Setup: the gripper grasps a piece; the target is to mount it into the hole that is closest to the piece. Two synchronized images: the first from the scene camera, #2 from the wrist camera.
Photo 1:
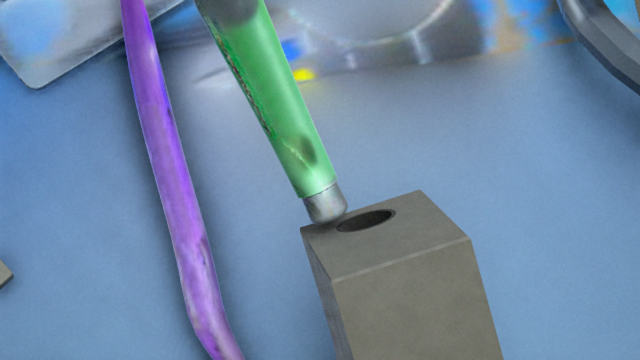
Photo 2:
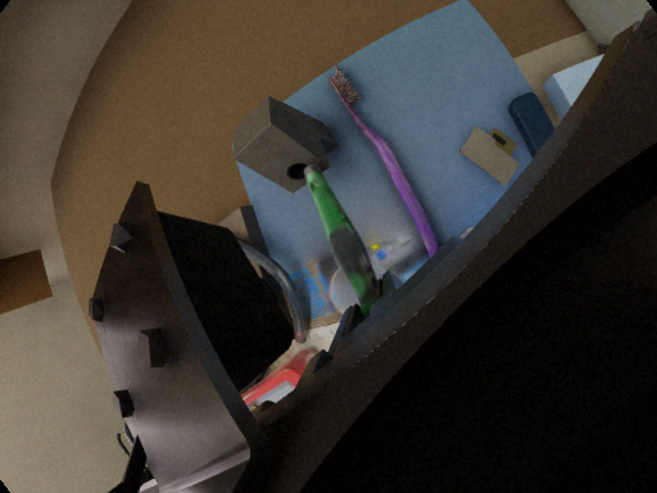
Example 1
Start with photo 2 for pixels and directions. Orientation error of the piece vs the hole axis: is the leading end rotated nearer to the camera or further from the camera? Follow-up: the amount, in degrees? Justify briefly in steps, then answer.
Leading end at (310, 169)
50 mm back along its center line: (341, 233)
If it were straight, that would be at (327, 240)
The difference has a component of 2.7 px nearer to the camera
At about 1.07 px/mm, that's 2.7 / 1.07 = 2.5 mm
Its back end leans asin(2.5 / 50) = 3° that way, so its leading end points further from the camera
=> Further, 3°
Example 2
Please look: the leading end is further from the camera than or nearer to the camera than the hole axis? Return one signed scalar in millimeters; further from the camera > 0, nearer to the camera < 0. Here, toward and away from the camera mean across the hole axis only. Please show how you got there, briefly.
Photo 2: leading end at (310, 169), hole at (298, 171)
Photo 1: leading end at (332, 217), hole at (366, 220)
Let g be the gap along the axis, d the offset away from photo 2's camera, and s the offset to the right in photo 2
s ≈ 7.4 mm
In photo 2 it looks 0.1 mm out along the axis: 0.7 g + 0.71 d - 0.02 s = 0.1
In photo 1 it looks 2.8 mm out along the axis: 0.96 g + 0.24 d + 0.12 s = 2.8
Solving: g = 2.5 mm, d = -2.1 mm
=> -2.1
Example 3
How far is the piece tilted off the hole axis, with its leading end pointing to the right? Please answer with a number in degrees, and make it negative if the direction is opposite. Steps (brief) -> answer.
Leading end at (310, 169)
50 mm back along its center line: (341, 233)
If it were straight, that would be at (327, 240)
The difference has a component of 15.4 px to the right
At about 2.07 px/mm, that's 15.4 / 2.07 = 7.4 mm
Its back end leans asin(7.4 / 50) = 9° that way, so its leading end points to the left
=> -9
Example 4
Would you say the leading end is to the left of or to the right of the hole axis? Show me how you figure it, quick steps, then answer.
Leading end at (310, 169), hole at (298, 171)
Gap along the axis ≈ 2.5 mm
Pushed straight in, it lands at (310, 166)
Its miss has a component of 12.3 px to the right
Scale that way ≈ 1.67 px/mm
Offset = 12.3 / 1.67 = 7.4 mm
=> Right
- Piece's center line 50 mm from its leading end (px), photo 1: (240, 26)
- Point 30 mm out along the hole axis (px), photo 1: (331, 100)
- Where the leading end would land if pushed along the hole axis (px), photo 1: (335, 227)
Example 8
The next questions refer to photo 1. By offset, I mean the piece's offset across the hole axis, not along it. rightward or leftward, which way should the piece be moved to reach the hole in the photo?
rightward
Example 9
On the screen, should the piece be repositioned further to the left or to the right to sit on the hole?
It should be repositioned further to the right.
